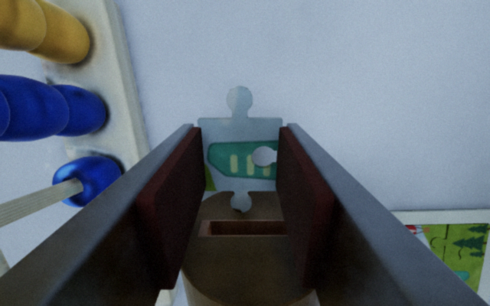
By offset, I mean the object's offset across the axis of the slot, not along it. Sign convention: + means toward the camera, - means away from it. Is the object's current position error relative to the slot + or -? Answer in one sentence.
The error is -.

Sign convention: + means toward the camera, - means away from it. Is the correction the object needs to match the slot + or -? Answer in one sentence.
The correction is +.

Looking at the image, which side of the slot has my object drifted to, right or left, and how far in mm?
Left, 4 mm

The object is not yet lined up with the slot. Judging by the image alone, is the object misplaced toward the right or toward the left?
Toward the left

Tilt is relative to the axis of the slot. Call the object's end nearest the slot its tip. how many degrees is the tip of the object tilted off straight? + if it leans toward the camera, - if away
+2°

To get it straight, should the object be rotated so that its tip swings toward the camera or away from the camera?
Away from the camera

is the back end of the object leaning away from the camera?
yes
